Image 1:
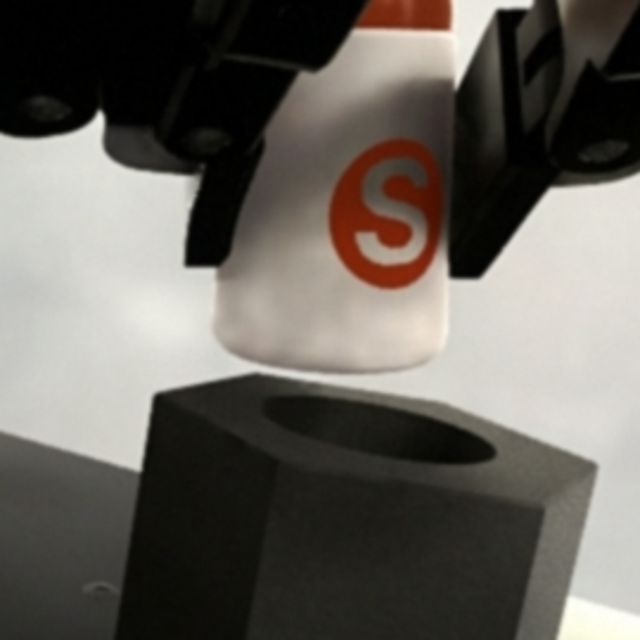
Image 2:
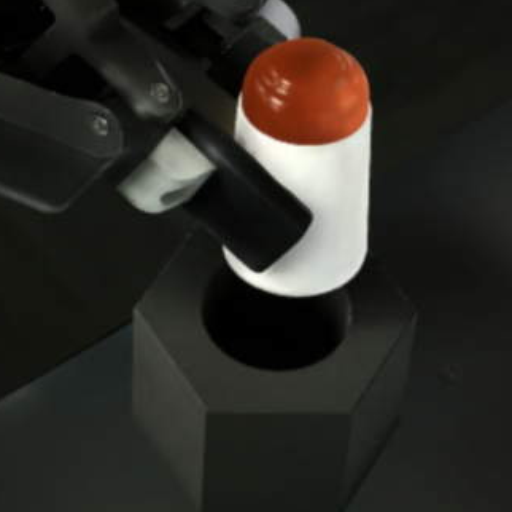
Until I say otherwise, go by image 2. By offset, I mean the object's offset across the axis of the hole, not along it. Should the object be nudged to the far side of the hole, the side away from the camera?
No
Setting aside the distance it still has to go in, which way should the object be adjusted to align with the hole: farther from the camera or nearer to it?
Nearer
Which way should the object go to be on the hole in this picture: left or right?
left
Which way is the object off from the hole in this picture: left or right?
right
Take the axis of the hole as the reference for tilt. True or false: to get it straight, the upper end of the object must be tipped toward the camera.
True
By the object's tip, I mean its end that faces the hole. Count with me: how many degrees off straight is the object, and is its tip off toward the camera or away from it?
8 degrees, toward the camera.
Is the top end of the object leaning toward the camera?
No
